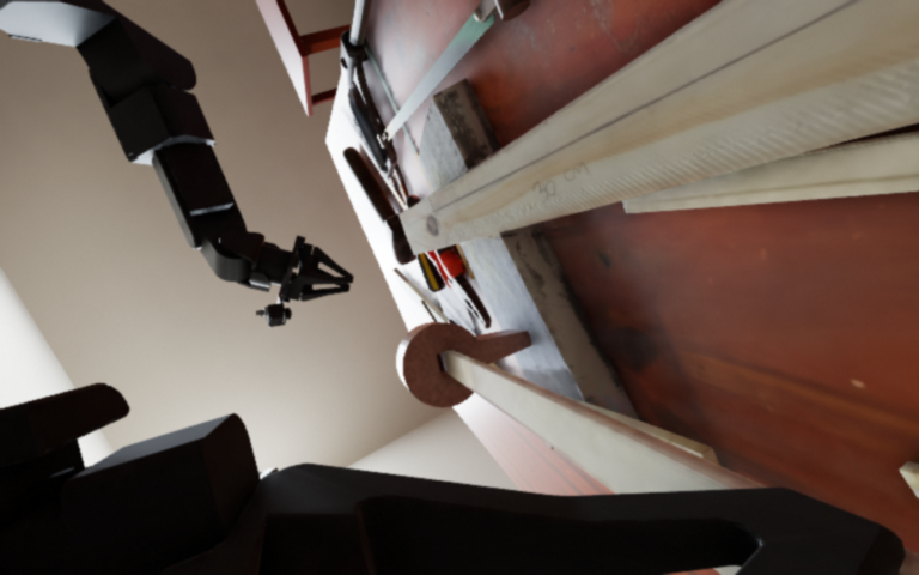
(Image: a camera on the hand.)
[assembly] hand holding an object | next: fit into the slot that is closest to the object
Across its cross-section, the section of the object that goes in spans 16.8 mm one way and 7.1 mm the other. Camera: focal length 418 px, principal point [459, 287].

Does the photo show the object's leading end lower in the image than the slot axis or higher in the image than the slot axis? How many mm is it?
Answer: 2.2 mm higher
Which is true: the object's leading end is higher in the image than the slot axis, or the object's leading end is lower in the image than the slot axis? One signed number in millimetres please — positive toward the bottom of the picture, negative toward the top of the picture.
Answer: -2.2
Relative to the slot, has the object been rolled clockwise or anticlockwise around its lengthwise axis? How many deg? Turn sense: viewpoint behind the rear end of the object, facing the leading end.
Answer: 10 deg clockwise
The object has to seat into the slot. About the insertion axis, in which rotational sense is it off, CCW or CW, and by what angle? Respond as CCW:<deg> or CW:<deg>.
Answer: CW:10
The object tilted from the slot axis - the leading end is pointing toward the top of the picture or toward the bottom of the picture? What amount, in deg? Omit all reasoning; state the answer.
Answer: 1 deg up
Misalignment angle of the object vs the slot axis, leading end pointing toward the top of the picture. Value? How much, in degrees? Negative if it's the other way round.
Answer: 1
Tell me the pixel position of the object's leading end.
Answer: [450, 361]
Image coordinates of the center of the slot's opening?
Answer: [444, 364]
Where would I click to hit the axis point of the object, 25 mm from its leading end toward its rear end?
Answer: [457, 366]
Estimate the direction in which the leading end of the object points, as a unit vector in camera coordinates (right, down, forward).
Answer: [-0.22, 0.06, 0.97]
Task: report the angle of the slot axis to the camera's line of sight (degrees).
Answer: 14
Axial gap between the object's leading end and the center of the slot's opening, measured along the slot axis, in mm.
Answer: Unclear from nearly end-on: roughly 0 to 12 mm. A look from the side would help.
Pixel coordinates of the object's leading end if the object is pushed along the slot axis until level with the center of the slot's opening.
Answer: [450, 361]
